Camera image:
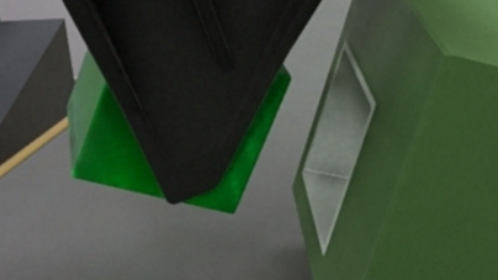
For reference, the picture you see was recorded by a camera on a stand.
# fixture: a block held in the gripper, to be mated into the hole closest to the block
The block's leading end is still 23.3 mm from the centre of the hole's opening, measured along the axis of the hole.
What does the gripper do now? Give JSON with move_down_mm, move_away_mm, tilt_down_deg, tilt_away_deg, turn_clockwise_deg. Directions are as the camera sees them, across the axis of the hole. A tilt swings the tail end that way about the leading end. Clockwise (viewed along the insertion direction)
{"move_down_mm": 2.4, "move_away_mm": -2.6, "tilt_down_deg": 3, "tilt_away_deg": 9, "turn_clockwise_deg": 2}
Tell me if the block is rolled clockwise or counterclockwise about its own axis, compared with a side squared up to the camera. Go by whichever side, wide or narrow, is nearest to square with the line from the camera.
clockwise
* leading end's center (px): [247, 114]
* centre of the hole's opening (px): [334, 142]
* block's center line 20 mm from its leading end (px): [171, 93]
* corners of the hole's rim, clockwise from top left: [344, 47], [371, 107], [324, 246], [304, 170]
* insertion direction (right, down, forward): [0.94, 0.21, 0.29]
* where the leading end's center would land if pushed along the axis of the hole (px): [334, 132]
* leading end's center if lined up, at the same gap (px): [246, 123]
